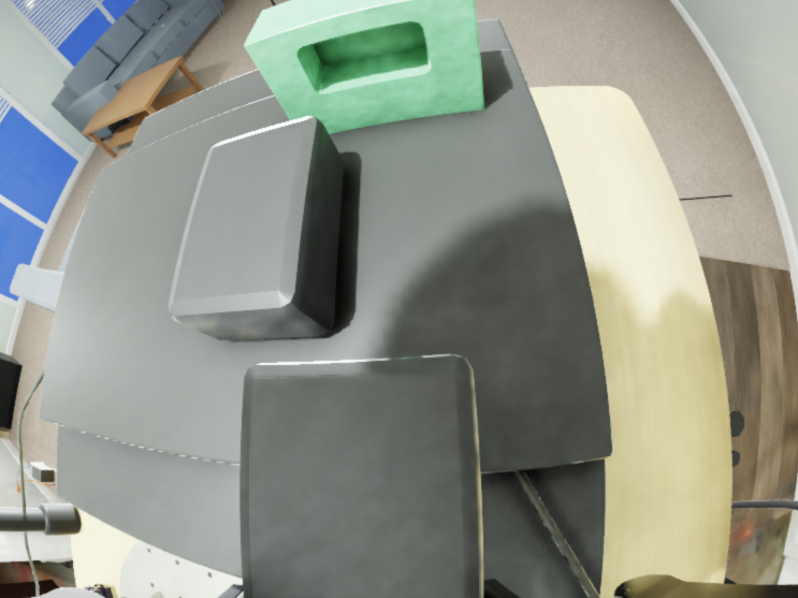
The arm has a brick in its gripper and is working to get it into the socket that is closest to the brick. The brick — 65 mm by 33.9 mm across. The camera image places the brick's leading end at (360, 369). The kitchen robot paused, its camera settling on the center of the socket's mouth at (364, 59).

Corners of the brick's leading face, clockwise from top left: (245, 360), (466, 349), (461, 373), (286, 381)
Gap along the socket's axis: 153.8 mm
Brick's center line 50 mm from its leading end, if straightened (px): (360, 531)
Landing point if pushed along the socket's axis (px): (371, 59)
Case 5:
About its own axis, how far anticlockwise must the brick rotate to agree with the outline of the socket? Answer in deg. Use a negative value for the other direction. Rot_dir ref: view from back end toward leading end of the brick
6
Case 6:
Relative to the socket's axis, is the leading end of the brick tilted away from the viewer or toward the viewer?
Away
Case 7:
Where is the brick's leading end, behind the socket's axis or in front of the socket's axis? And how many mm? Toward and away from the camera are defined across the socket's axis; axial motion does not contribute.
Behind, 0.3 mm
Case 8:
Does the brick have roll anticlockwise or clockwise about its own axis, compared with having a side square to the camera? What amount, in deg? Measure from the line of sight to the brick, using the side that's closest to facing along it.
Anticlockwise, 12 degrees
